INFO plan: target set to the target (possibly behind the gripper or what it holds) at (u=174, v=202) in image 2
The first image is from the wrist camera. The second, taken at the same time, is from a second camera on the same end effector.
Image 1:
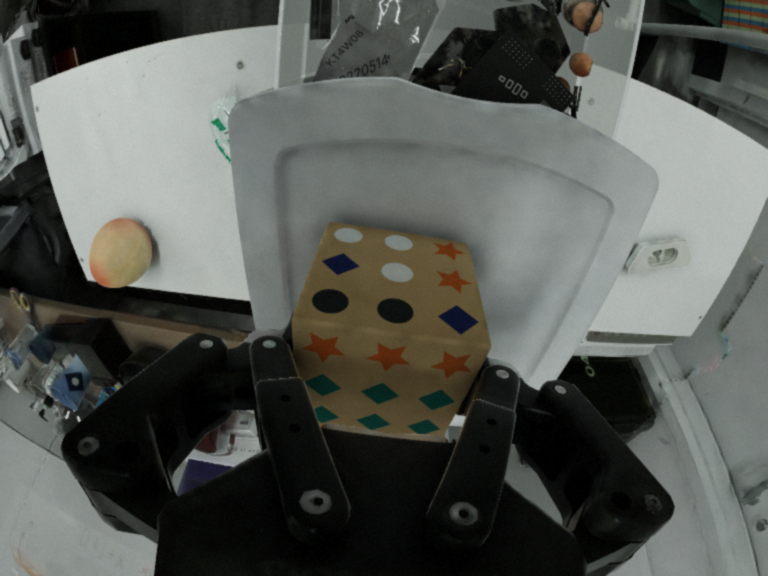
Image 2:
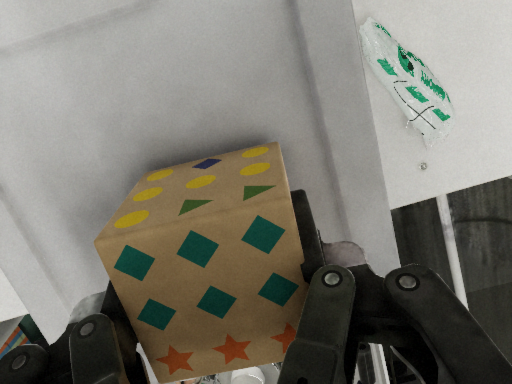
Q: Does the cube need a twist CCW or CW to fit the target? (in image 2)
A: It needs a 2° twist CCW.
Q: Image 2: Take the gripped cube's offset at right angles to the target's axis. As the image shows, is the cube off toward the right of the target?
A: Yes
